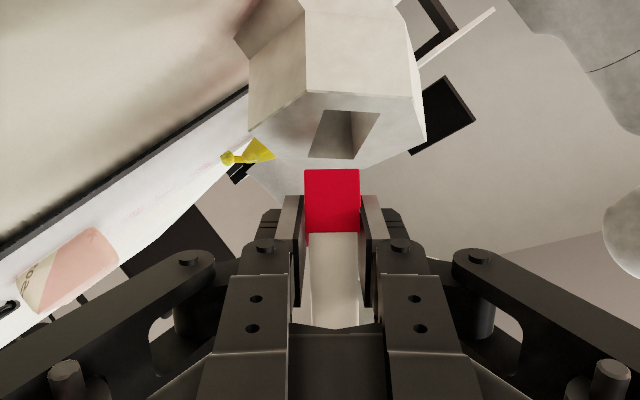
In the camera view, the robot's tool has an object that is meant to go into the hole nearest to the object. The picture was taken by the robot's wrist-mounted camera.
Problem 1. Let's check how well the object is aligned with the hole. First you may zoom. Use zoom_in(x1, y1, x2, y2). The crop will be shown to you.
zoom_in(190, 20, 560, 390)
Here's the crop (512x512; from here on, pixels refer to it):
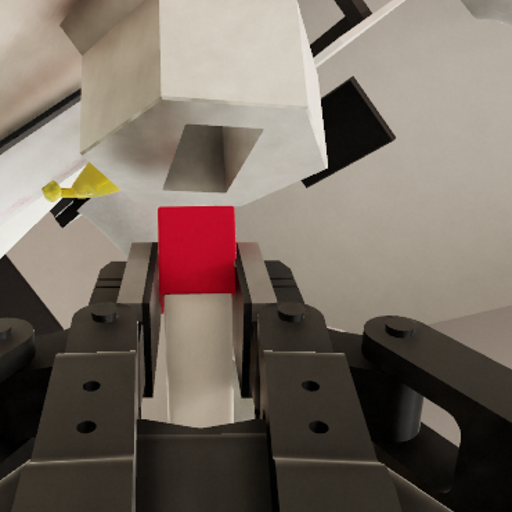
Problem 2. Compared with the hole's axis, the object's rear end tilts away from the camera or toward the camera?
Away
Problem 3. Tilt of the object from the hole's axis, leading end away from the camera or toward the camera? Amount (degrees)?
Toward, 6°
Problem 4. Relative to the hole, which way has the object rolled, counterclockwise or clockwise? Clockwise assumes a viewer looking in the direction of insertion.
Counterclockwise
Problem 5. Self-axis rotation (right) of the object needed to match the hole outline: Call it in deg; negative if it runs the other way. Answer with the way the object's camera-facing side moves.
+8
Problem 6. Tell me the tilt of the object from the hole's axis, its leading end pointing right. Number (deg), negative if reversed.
+1
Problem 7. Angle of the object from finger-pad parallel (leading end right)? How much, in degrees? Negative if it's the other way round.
-1
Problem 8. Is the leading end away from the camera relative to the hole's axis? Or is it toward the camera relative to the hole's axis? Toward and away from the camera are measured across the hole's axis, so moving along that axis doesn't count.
Away
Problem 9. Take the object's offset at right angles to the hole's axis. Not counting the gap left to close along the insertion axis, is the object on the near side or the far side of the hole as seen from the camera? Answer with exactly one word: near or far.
far
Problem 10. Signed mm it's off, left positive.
5 mm
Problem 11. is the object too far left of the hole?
yes
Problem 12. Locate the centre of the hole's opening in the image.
(208, 162)
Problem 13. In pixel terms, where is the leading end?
(192, 225)
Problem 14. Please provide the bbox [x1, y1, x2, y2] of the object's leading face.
[157, 204, 234, 242]
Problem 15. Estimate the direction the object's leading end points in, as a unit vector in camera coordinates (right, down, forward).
[-0.02, -0.97, 0.22]
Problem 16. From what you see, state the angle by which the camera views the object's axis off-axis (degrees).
75°
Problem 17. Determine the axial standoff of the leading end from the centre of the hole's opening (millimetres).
16 mm
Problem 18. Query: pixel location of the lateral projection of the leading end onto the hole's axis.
(210, 219)
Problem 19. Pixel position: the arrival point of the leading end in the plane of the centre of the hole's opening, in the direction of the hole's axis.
(190, 169)
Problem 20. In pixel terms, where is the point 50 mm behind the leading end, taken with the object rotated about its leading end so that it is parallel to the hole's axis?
(199, 424)
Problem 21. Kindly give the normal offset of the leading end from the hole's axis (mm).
6 mm
